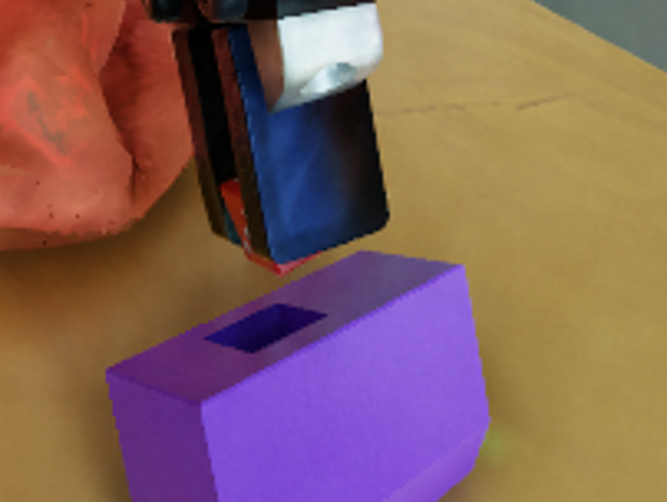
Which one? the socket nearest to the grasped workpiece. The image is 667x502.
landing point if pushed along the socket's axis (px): (316, 323)
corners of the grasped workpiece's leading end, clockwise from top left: (246, 261), (320, 218), (358, 232), (280, 279)
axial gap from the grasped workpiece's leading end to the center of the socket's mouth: 13.5 mm
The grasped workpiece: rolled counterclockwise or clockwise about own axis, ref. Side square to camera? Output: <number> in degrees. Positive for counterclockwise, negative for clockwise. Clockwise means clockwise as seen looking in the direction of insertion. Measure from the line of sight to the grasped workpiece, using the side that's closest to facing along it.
+17
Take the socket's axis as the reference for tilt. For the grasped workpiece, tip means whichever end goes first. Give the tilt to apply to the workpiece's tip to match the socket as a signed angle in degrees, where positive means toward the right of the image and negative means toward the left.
-11°
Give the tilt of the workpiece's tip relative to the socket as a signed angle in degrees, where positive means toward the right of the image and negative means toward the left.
+11°
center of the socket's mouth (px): (265, 326)
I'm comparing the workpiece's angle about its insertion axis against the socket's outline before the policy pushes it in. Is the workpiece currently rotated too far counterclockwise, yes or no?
No.
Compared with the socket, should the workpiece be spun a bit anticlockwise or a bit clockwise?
anticlockwise
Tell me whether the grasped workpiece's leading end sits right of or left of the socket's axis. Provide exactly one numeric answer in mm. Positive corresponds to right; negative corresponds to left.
+8.2
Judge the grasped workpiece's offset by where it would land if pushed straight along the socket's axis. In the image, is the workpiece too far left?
No
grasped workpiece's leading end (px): (302, 247)
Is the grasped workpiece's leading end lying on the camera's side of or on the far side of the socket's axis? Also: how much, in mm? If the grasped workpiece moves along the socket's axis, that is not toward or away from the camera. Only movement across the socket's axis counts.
camera's side, 4.9 mm
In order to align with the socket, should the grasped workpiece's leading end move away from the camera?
yes
